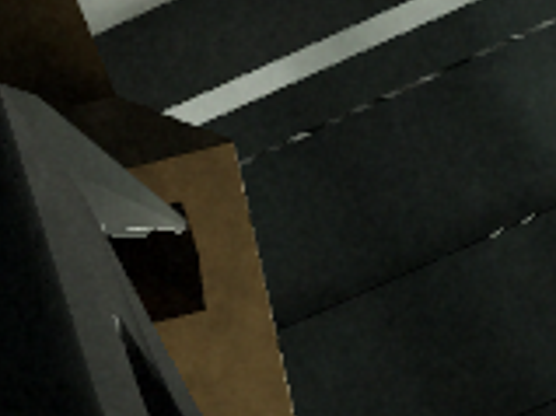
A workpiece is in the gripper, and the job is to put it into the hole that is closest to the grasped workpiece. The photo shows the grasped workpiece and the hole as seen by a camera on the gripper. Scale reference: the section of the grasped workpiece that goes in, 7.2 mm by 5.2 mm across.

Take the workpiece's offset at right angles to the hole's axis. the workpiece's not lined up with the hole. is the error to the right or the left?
to the right
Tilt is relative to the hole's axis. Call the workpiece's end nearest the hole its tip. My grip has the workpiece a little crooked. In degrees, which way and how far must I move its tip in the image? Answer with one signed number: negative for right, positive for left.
26°
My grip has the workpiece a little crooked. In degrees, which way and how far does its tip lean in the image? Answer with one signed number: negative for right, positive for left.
-26°
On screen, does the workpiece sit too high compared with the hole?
Yes
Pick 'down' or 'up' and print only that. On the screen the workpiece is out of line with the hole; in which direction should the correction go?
down
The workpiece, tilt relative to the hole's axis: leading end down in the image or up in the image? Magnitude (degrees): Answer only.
down, 11°
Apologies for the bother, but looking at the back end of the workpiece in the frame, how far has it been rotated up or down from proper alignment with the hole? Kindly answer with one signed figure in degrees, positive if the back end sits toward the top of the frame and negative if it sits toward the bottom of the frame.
+11°
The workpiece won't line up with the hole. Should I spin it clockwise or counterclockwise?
Spin it 8° counterclockwise.
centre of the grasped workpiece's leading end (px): [164, 226]
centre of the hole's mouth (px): [132, 271]
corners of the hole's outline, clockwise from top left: [53, 233], [186, 199], [210, 309], [78, 343]
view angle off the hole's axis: 15°
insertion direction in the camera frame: [-0.10, -0.10, 0.99]
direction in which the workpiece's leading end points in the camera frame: [0.35, 0.10, 0.93]
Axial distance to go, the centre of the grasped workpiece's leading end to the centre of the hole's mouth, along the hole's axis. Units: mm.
Can't tell exactly when looking along the axis: about 0 to 13 mm. A side view would settle it.
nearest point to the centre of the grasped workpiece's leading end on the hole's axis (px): [147, 282]
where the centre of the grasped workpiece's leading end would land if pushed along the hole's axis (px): [149, 217]
